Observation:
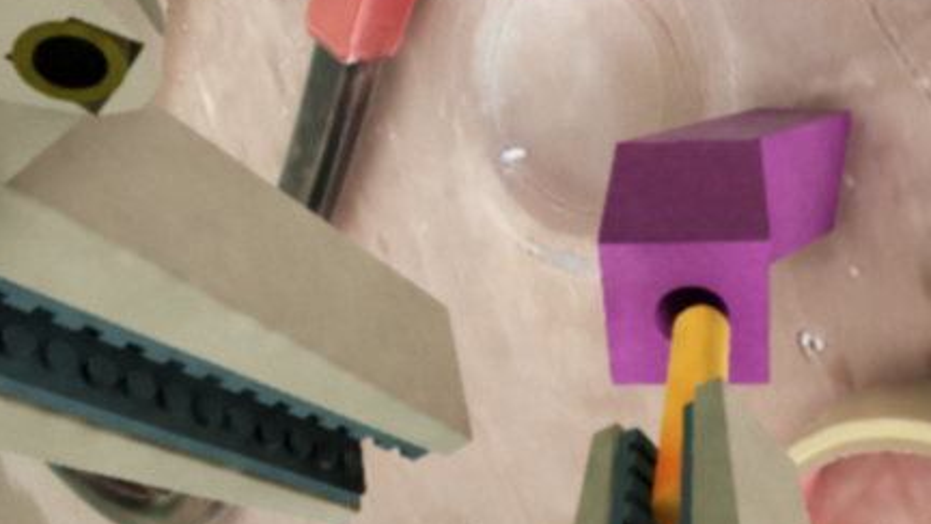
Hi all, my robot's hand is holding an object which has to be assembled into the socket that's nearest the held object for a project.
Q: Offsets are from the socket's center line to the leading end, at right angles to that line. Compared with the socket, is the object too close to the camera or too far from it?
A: Too close
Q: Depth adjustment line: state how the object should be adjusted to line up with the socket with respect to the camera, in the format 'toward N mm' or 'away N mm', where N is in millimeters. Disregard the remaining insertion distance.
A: away 3 mm
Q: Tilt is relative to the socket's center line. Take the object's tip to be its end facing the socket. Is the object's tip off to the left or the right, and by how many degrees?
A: The right, 2°
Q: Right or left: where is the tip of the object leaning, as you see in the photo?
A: right
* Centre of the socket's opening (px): x=691, y=317
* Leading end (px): x=702, y=320
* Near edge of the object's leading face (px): x=702, y=300
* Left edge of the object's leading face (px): x=678, y=319
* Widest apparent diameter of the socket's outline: 75 px
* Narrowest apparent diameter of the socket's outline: 61 px
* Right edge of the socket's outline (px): x=729, y=318
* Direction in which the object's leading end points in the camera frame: [0.11, -0.49, 0.86]
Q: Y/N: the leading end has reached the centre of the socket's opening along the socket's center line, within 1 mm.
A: No
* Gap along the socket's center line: 5 mm
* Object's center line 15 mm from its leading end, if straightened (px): x=701, y=379
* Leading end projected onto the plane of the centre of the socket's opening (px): x=702, y=303
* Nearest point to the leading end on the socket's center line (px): x=691, y=334
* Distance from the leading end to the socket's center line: 3 mm
